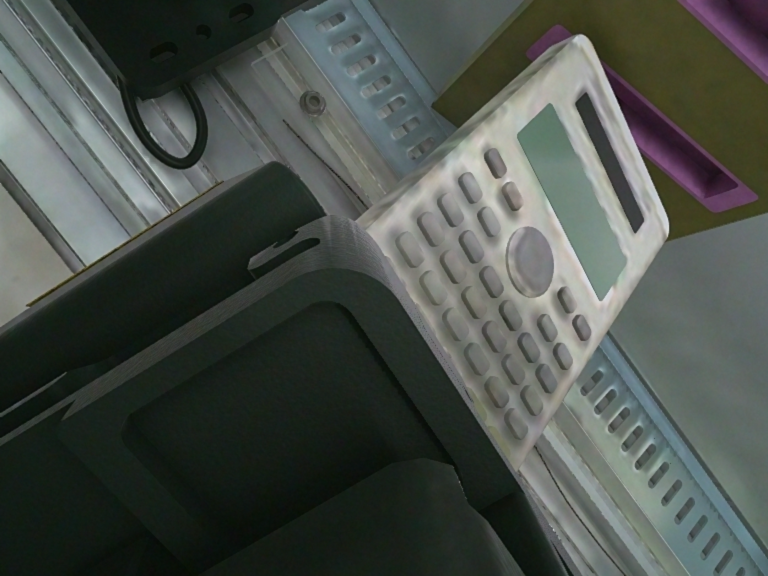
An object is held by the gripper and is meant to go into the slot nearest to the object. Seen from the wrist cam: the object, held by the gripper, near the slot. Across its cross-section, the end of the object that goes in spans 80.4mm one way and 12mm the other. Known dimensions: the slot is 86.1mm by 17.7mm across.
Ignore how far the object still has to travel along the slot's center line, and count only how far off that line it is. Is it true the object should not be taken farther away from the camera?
No
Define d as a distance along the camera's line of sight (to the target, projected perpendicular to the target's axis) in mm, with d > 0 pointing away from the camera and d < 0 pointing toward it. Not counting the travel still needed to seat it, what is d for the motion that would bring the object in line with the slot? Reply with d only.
11
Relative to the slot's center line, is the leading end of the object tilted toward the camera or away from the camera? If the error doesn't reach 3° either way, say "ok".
away
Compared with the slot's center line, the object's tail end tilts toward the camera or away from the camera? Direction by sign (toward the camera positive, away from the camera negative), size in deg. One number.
+17.6
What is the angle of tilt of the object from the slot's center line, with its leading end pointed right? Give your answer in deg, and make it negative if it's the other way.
+7.7
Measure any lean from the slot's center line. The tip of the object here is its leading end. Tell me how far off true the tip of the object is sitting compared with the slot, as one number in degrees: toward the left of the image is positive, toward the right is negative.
-7.7°
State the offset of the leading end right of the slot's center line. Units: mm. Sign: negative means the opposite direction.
-6
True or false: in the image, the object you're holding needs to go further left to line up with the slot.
False
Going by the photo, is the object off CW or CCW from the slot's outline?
It's off 15.8° CW.
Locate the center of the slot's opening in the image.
(642, 126)
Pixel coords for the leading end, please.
(617, 138)
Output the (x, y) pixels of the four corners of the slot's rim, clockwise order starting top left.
(544, 66), (573, 41), (740, 186), (702, 199)
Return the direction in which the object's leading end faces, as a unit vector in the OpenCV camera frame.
[0.59, -0.60, 0.54]
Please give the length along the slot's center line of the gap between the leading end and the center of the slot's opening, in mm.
18 mm
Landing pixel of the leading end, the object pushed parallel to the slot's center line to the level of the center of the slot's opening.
(635, 101)
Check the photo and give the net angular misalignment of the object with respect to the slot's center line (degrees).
19.2°
